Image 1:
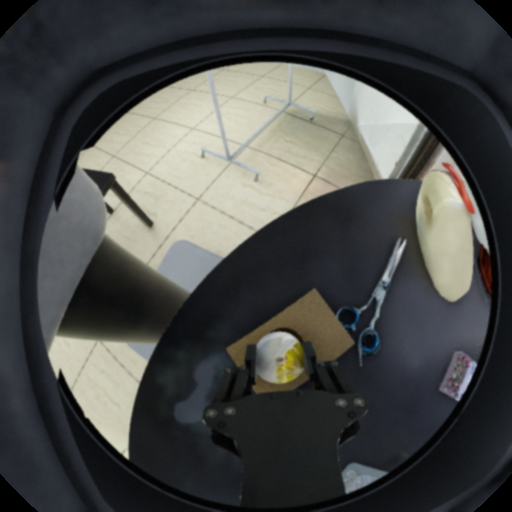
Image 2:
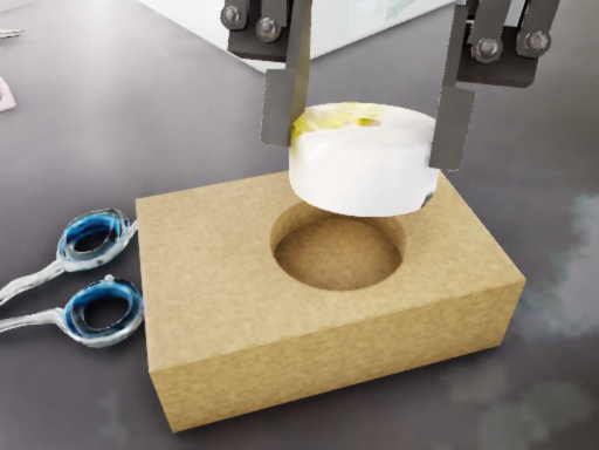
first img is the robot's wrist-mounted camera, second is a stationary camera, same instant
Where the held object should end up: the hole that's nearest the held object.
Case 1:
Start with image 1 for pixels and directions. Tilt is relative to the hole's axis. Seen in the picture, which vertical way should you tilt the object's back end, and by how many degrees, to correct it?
Up, 15.0°
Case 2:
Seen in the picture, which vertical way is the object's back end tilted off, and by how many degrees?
Down, 15.0°
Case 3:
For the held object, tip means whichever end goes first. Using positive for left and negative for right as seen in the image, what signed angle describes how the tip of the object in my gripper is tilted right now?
1.7°
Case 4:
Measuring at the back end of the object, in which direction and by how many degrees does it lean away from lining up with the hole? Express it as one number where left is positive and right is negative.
-1.7°
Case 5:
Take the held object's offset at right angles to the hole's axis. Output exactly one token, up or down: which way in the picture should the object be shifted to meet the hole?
up
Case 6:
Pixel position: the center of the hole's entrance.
(283, 348)
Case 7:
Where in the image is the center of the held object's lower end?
(278, 354)
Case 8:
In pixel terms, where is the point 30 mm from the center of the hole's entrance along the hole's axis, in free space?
(285, 350)
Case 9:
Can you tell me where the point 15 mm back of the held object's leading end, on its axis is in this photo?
(279, 360)
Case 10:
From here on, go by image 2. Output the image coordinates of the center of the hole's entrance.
(337, 238)
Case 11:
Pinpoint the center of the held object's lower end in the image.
(360, 184)
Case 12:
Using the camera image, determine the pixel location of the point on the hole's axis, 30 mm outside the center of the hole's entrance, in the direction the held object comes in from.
(340, 157)
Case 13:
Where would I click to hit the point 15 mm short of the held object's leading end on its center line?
(365, 133)
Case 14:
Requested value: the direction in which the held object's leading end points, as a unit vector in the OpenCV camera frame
[-0.03, 0.88, 0.47]
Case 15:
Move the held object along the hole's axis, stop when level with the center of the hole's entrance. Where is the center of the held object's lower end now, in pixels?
(357, 234)
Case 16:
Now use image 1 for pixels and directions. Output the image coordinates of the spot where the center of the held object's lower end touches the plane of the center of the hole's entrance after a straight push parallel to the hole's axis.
(278, 352)
